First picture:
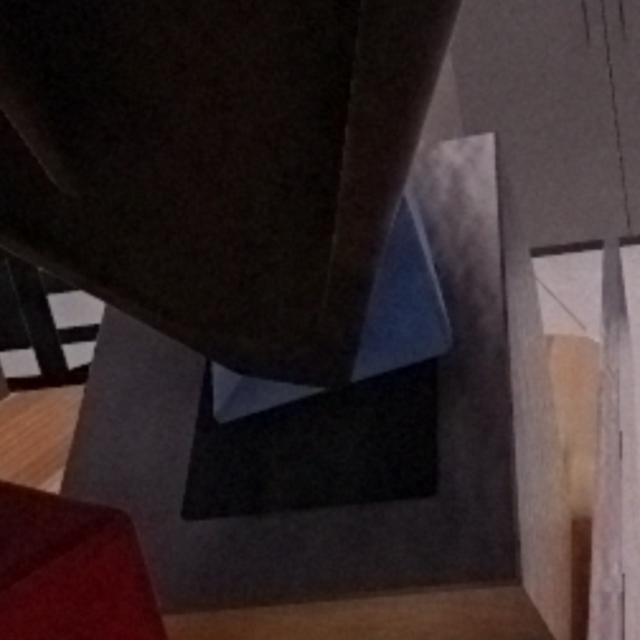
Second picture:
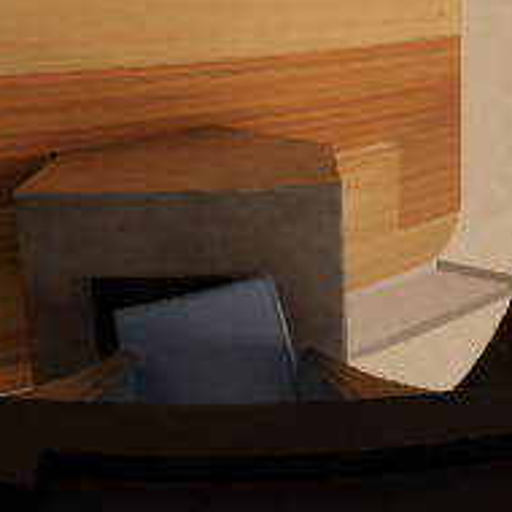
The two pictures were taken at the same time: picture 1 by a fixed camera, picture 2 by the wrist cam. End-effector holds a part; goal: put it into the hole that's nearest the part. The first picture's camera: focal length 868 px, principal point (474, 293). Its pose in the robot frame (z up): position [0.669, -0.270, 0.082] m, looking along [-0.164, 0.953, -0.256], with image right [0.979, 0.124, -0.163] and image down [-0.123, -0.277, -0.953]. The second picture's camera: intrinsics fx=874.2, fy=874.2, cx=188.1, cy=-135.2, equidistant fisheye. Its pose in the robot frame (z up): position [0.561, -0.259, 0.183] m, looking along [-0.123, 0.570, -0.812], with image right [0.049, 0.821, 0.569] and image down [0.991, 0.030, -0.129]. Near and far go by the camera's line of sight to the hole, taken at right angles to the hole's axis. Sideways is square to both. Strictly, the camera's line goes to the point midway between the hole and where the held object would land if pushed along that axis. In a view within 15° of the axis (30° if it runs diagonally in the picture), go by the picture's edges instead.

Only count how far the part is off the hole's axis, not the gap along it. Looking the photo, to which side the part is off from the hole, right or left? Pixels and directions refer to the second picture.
Right

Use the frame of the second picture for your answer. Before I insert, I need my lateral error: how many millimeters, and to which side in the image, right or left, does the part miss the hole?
11.0 mm, right

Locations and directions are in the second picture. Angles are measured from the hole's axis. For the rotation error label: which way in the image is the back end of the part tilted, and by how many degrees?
Right, 3°

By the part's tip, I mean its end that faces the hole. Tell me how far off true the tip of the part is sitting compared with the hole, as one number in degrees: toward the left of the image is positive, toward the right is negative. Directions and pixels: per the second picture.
3°

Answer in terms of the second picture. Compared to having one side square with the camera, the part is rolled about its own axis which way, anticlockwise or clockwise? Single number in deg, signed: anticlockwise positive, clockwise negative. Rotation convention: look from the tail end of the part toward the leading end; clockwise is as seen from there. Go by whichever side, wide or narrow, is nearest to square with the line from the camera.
19

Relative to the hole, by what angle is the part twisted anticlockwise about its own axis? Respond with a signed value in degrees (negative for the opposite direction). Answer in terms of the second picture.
12
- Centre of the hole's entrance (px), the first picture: (316, 384)
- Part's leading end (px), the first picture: (322, 290)
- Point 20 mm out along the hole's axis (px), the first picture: (244, 293)
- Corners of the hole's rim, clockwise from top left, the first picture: (217, 293), (437, 261), (437, 496), (179, 522)
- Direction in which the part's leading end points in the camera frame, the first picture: [0.19, 0.58, 0.79]
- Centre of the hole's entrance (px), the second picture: (154, 347)
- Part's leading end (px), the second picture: (212, 357)
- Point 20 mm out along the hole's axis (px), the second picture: (136, 393)
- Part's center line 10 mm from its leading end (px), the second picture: (210, 381)
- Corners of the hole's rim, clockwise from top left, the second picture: (68, 276), (230, 275), (238, 411), (82, 410)
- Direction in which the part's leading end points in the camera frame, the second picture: [0.05, 0.11, 0.99]
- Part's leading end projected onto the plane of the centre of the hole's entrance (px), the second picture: (213, 351)
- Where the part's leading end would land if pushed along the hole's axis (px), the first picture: (330, 303)
